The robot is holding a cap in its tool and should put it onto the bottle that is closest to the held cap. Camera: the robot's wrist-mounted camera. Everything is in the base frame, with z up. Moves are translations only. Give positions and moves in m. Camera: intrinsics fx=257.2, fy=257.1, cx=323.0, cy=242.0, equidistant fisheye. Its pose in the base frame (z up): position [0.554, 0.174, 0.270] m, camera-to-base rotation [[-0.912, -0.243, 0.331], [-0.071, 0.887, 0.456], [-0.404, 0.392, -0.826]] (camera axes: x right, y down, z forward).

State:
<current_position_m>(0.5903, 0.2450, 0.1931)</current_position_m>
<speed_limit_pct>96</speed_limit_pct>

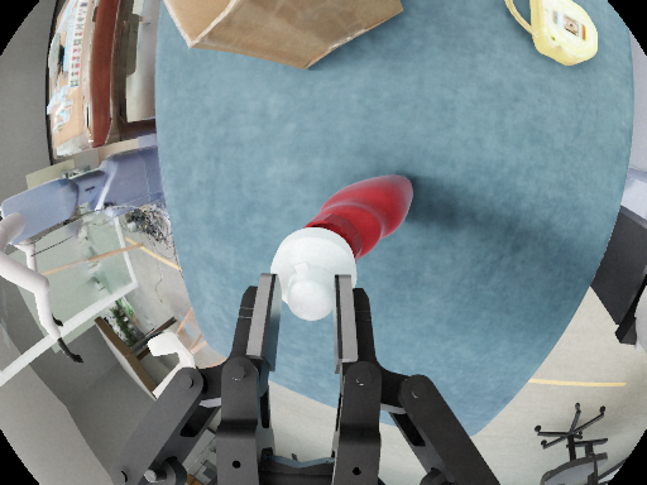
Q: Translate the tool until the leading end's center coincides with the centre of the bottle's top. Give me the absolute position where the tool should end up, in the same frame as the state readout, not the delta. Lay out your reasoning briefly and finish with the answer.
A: Now at (0.5903, 0.2450, 0.1931)
Move by (-0.0004, -0.0025, -0.0116)
x: 0.5903 - 0.0004 = 0.5899
y: 0.2450 - 0.0025 = 0.2425
z: 0.1931 - 0.0116 = 0.1815
=> (0.5899, 0.2425, 0.1815)
